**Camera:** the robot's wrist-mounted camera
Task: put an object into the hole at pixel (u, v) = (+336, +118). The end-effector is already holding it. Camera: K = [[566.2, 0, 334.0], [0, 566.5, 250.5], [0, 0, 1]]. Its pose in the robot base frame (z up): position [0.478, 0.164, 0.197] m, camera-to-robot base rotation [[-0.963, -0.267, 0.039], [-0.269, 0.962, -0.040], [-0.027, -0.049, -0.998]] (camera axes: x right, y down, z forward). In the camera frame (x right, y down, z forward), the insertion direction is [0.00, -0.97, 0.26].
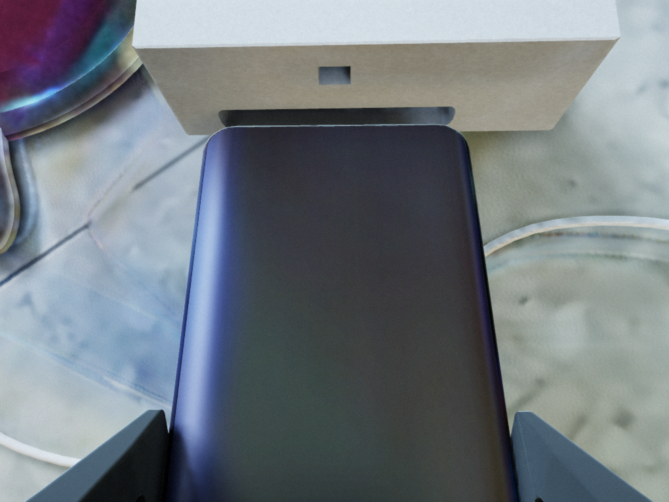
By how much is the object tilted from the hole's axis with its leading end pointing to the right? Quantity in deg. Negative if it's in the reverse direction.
0
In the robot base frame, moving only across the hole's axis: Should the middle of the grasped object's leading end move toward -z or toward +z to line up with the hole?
-z
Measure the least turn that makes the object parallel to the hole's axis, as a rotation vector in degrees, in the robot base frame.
[-12, -3, -1]
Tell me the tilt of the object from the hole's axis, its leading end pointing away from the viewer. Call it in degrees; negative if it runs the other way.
+12
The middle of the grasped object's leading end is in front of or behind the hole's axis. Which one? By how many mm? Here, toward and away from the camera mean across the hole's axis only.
In front, 19.1 mm
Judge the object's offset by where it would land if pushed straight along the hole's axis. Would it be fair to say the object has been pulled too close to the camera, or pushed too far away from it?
pulled
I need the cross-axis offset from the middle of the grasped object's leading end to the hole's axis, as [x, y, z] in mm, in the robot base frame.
[-0.8, 3.9, -18.7]
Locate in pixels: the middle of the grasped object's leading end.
[336, 131]
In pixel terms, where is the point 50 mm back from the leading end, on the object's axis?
[337, 319]
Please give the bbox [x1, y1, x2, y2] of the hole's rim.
[216, 106, 457, 129]
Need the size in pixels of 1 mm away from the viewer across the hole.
1.7
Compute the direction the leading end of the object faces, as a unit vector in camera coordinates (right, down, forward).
[-0.01, -0.89, 0.45]
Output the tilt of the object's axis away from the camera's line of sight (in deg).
51°
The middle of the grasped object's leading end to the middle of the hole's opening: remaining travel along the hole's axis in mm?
13.9 mm
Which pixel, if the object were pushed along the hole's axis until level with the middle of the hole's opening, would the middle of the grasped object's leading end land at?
[335, 82]
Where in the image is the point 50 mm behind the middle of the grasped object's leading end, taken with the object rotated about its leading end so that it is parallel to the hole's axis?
[336, 331]
